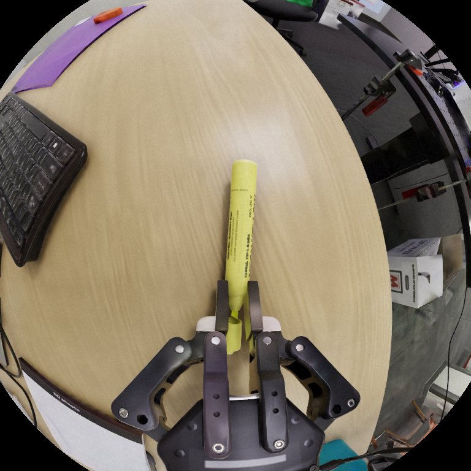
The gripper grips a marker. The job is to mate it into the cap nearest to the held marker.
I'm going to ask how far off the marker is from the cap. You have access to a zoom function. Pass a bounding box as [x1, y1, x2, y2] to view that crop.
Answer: [200, 260, 300, 360]
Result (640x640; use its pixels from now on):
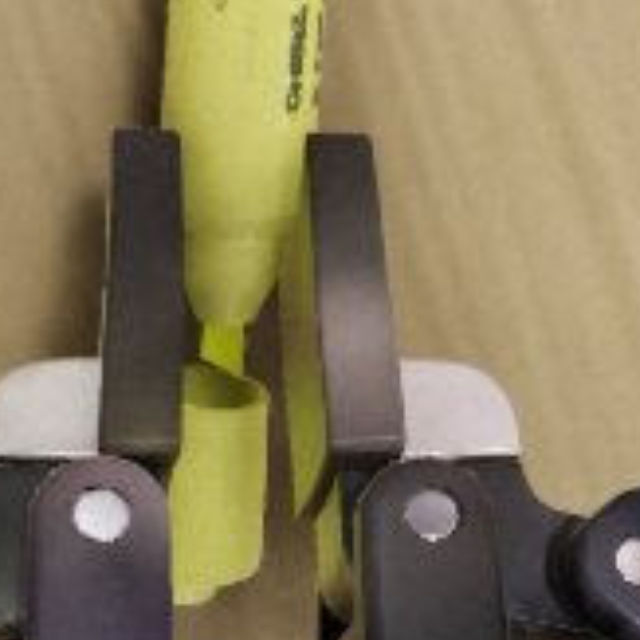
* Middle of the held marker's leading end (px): x=228, y=374
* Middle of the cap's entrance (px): x=205, y=388
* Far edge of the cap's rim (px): x=208, y=369
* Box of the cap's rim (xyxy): [150, 368, 261, 409]
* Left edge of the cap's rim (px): x=149, y=380
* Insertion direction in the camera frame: [-0.13, 0.99, -0.08]
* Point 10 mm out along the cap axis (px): x=216, y=308
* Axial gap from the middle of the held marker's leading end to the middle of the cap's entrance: 2.2 mm
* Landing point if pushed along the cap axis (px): x=226, y=391
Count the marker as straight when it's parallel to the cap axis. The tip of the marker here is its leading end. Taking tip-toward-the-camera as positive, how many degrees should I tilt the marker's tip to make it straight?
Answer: 6 degrees
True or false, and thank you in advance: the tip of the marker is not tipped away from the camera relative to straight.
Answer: False
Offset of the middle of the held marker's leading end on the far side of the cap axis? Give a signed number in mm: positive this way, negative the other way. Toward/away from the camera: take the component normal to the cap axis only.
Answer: -0.1
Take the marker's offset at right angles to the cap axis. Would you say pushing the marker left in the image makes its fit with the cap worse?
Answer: No
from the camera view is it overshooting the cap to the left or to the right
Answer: to the right
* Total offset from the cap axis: 2.4 mm
